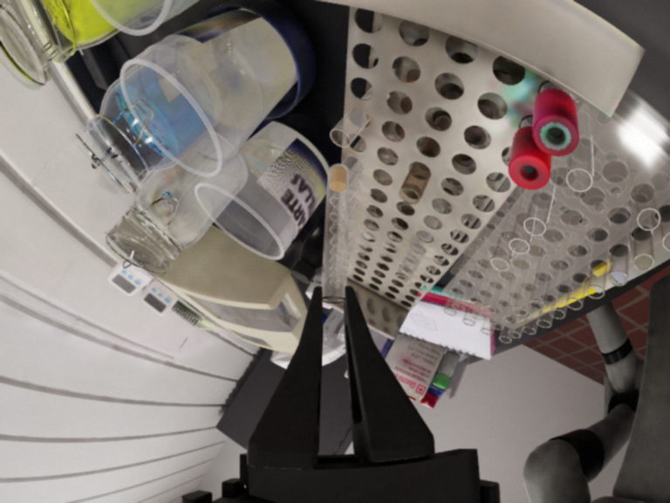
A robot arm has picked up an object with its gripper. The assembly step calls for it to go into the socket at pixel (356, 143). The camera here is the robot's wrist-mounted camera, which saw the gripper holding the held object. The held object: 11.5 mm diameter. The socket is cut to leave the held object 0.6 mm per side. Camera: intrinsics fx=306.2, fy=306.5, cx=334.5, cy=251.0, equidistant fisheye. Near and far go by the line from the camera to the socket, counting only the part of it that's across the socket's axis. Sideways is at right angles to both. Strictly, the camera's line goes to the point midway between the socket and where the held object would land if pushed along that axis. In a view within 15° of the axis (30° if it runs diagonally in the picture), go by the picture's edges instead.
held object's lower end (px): [338, 165]
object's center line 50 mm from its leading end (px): [335, 249]
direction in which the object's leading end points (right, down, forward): [0.04, -0.92, 0.38]
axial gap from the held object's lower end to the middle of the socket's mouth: 15.3 mm
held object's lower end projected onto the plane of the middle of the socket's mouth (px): [351, 149]
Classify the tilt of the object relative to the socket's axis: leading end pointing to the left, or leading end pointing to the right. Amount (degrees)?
left, 27.0 degrees
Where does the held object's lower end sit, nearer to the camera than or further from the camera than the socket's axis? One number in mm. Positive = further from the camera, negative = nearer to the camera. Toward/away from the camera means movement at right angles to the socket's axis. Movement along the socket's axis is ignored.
6.9
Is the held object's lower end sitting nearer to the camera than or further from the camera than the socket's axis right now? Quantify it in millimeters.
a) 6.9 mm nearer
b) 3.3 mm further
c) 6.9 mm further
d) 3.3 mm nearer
c
